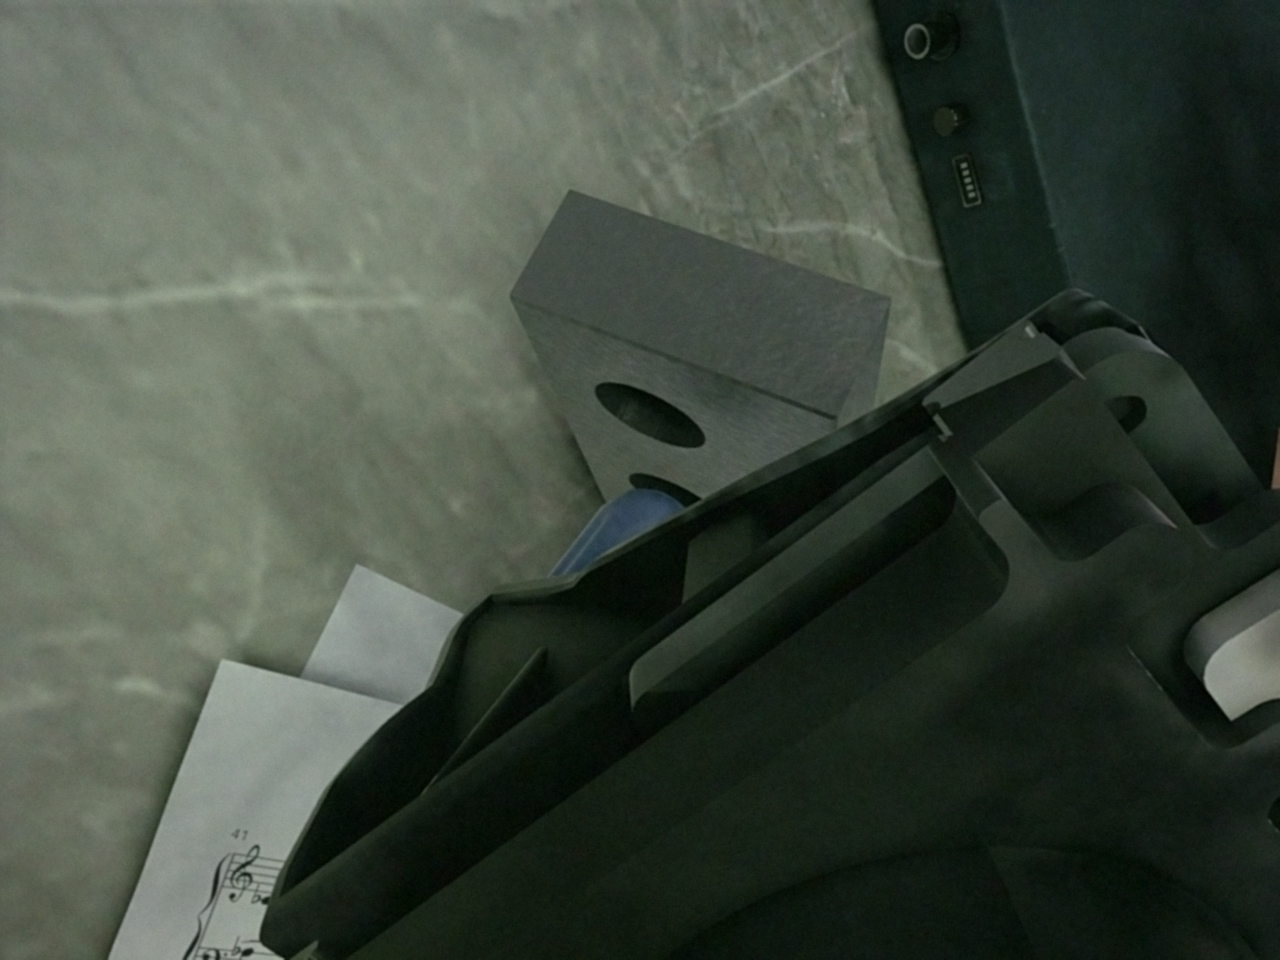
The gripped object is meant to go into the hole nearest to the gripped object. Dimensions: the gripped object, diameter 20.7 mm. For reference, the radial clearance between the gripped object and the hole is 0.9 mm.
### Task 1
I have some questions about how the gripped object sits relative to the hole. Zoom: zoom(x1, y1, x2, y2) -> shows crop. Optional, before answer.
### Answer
zoom(450, 260, 840, 650)
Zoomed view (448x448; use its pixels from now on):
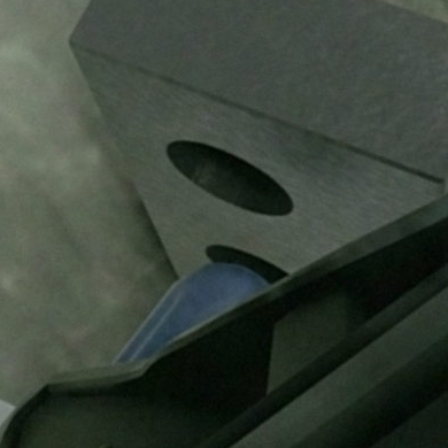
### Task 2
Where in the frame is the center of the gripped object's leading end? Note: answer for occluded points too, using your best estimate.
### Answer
(256, 285)
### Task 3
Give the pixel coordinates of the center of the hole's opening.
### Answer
(229, 179)
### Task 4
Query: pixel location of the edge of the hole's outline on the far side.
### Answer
(221, 199)
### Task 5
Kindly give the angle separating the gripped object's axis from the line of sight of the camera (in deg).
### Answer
73°
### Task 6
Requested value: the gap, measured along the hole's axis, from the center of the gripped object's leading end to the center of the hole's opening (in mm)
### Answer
13.8 mm
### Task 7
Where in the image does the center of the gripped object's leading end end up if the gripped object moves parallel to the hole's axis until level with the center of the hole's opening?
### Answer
(292, 210)
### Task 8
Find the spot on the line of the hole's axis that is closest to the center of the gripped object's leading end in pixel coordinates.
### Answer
(191, 253)
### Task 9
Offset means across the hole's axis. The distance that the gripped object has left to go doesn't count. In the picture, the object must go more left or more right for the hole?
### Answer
More left
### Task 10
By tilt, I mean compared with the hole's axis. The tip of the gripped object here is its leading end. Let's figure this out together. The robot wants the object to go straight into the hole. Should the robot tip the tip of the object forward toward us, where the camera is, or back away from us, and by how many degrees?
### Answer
Forward toward us, 2 degrees.
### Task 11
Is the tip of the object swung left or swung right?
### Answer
It's swung right.
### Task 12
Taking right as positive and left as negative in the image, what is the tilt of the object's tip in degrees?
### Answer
10°
